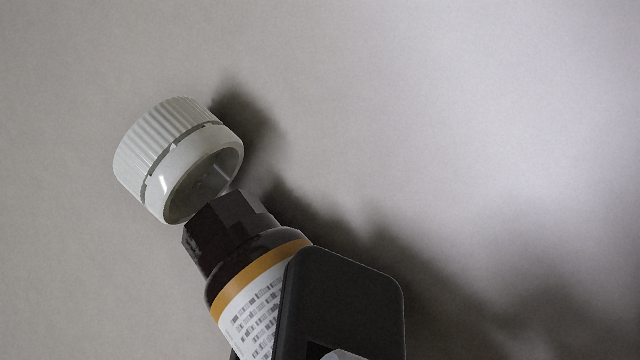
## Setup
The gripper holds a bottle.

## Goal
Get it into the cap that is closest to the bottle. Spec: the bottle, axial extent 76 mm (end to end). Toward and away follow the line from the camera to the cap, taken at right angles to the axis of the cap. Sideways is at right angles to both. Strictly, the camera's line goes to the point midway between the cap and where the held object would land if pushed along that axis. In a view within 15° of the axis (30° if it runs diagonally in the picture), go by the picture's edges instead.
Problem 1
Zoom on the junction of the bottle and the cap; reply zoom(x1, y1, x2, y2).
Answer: zoom(160, 110, 380, 330)
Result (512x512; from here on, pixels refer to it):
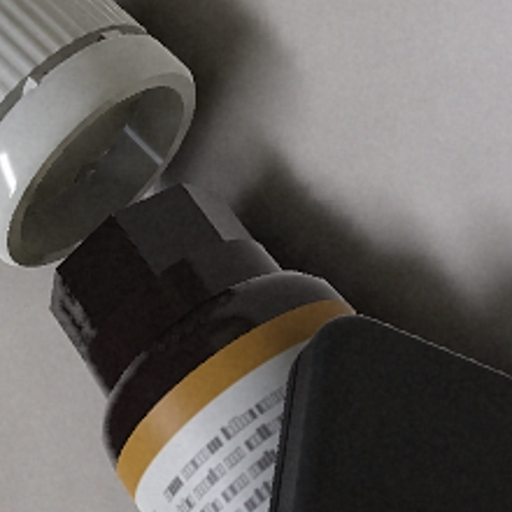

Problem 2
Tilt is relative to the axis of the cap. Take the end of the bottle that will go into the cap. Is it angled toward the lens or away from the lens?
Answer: Away from the lens

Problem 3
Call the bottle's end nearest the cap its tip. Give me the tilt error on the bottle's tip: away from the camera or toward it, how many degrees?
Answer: Away from the camera, 5°

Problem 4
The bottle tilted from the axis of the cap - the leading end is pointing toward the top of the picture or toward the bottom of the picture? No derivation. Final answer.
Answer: up

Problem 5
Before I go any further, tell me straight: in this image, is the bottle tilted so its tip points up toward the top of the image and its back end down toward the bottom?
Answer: Yes

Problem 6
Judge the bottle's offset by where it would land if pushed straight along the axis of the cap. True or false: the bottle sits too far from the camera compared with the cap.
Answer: True
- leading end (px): (134, 250)
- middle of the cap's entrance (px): (104, 171)
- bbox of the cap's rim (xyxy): [20, 86, 183, 253]
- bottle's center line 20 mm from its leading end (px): (262, 426)
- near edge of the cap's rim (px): (72, 139)
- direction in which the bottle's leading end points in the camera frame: [-0.59, -0.72, 0.36]
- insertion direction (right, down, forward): [-0.73, -0.63, 0.26]
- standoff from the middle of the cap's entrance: 4 mm
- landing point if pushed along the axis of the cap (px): (100, 218)
